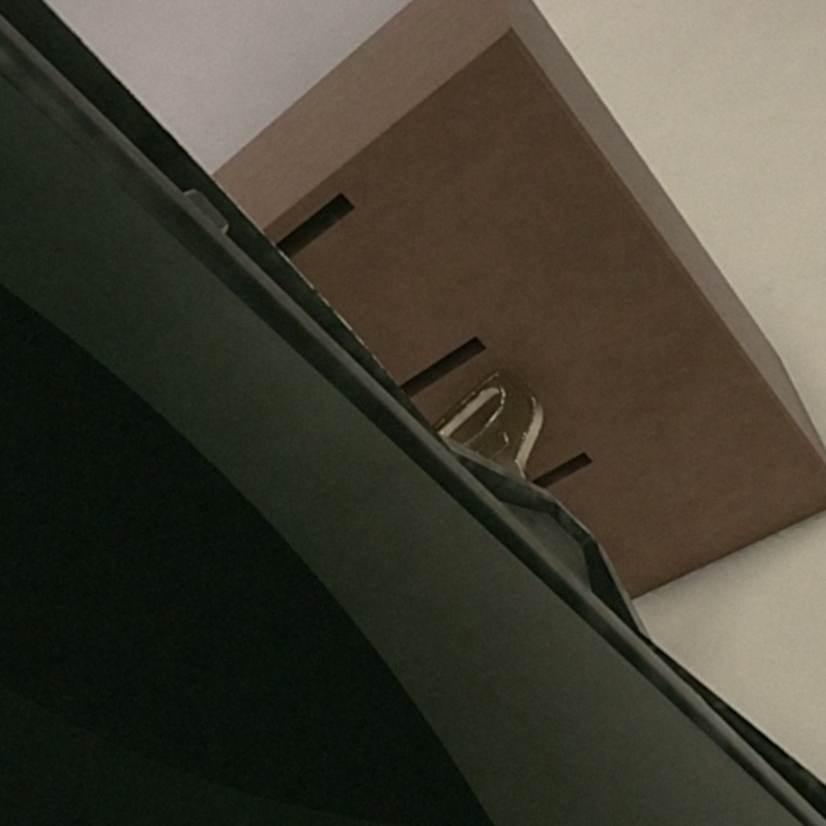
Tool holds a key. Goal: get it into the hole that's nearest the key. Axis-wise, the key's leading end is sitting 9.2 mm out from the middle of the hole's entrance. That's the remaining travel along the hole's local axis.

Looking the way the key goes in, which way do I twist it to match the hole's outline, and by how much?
Clockwise, 6°
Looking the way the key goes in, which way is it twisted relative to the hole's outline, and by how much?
Counterclockwise, 6°
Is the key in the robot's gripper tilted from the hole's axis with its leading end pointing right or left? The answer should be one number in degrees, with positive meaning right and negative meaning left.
-11
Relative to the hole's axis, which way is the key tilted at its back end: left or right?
right
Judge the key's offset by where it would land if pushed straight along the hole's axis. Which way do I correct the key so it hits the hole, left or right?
left
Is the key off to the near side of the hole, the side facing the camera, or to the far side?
near
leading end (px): [464, 401]
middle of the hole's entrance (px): [424, 379]
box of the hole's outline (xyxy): [365, 336, 487, 419]
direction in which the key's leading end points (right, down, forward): [-0.18, -0.65, 0.74]
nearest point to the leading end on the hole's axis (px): [425, 411]
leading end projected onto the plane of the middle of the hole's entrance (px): [461, 368]
